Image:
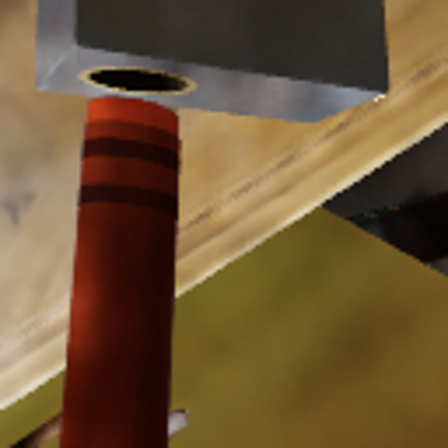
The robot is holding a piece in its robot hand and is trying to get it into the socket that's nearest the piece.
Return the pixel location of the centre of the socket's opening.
(139, 81)

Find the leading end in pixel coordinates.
(135, 107)

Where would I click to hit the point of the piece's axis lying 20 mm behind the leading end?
(124, 278)

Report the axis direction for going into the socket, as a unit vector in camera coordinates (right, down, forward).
[-0.01, -0.98, 0.19]

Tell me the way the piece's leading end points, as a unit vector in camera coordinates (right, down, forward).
[0.04, -0.96, 0.27]

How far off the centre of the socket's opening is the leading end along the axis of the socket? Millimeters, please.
4.2 mm

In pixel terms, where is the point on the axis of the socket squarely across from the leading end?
(139, 115)

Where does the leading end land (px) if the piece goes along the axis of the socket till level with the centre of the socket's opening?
(135, 73)

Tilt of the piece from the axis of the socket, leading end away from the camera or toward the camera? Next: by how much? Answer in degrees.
5° away

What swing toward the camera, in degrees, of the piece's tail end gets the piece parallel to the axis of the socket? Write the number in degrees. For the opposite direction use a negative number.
-5

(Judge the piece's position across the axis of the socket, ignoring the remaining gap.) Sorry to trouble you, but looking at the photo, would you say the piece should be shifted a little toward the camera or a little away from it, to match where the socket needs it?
away
